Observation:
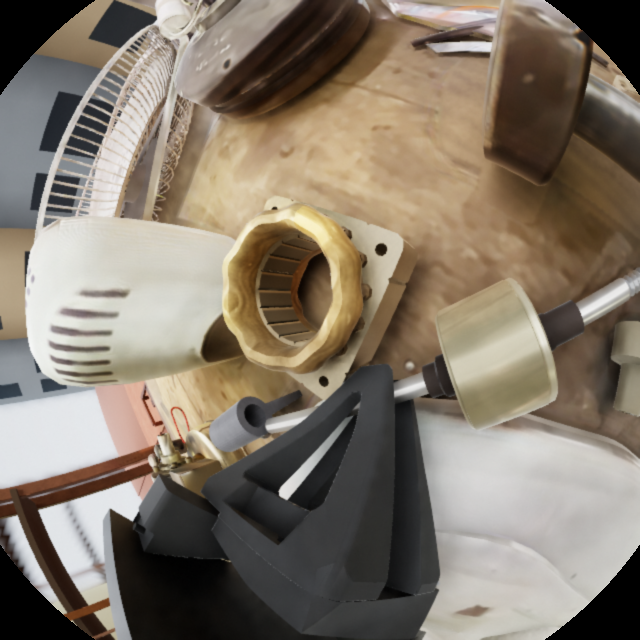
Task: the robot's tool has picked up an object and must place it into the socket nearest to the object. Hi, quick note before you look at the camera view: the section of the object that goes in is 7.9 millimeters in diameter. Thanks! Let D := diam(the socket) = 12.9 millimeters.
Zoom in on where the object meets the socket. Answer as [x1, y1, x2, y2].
[230, 380, 330, 480]
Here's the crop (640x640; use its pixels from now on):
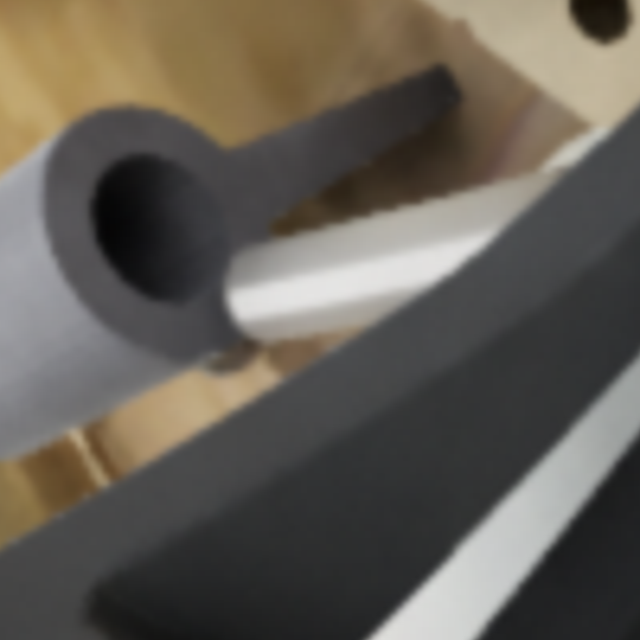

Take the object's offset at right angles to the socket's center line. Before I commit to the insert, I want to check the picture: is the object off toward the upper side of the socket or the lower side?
It's off toward the lower side in the picture.

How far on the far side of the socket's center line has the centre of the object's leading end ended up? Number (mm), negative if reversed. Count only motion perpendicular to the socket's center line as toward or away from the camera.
+3.3

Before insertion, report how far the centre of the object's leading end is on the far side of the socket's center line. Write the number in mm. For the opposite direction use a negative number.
+3.3

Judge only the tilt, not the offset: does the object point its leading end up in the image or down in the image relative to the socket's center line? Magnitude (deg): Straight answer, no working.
Up, 11°
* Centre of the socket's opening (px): [162, 228]
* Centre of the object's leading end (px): [254, 295]
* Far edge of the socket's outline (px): [214, 198]
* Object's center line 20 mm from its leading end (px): [430, 256]
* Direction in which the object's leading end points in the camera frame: [-0.76, 0.40, 0.51]
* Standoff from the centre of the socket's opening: 1.3 mm
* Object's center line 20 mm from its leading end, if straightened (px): [406, 208]
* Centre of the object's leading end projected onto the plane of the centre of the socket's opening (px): [245, 300]
